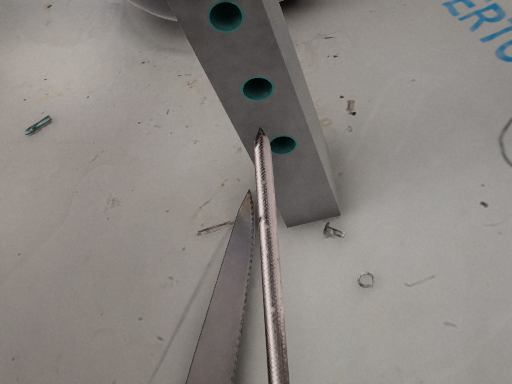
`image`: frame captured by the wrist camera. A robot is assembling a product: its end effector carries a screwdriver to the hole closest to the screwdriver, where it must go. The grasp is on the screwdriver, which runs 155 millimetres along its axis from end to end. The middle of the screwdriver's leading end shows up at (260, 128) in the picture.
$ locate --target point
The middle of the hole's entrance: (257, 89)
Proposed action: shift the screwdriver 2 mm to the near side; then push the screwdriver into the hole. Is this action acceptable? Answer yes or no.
No. That move goes the wrong way. Tilt the screwdriver's tail end 13° to the near side, pivoting on its leading end. Shift the screwdriver 2 mm to the far side. Then slide it straight in.
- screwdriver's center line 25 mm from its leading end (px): (266, 213)
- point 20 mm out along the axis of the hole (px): (261, 137)
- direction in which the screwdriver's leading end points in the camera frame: [-0.05, -0.90, 0.43]
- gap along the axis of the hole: 19 mm
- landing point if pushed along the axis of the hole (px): (257, 83)
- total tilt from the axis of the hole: 13°
